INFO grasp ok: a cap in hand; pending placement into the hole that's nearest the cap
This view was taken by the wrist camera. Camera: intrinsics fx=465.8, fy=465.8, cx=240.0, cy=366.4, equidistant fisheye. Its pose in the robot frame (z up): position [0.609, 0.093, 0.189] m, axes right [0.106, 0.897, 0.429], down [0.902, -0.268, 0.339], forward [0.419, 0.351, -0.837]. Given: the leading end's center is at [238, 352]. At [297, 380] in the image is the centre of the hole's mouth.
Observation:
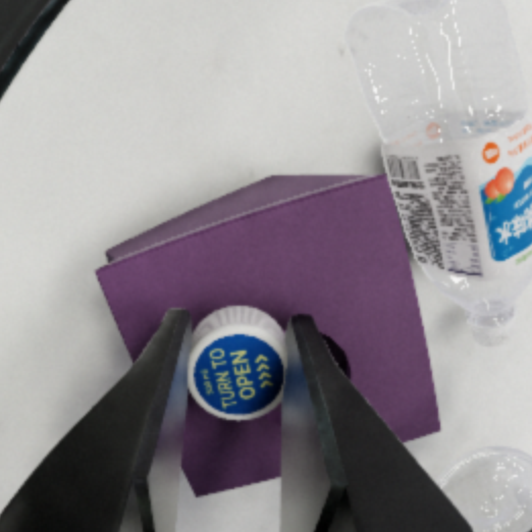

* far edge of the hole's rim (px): [296, 427]
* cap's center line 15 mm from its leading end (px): [239, 375]
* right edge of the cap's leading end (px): [287, 350]
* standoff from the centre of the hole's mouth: 2.7 mm
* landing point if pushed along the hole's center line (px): [238, 349]
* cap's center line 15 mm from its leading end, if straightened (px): [235, 371]

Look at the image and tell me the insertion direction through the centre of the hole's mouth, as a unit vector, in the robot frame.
[0.05, 0.47, -0.88]

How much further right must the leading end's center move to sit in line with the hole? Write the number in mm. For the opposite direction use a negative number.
+18.3

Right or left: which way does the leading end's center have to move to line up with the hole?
right

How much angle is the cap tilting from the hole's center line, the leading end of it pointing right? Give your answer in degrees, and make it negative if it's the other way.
-4

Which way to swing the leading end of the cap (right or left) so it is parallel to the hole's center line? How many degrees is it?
right, 4°

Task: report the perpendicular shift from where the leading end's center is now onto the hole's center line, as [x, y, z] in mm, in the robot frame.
[11.7, 15.2, 8.8]

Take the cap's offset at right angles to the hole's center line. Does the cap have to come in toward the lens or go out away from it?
out

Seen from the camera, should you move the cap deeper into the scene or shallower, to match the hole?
Deeper

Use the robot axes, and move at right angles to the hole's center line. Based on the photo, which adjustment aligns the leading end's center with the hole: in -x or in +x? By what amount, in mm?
+x, 11.7 mm
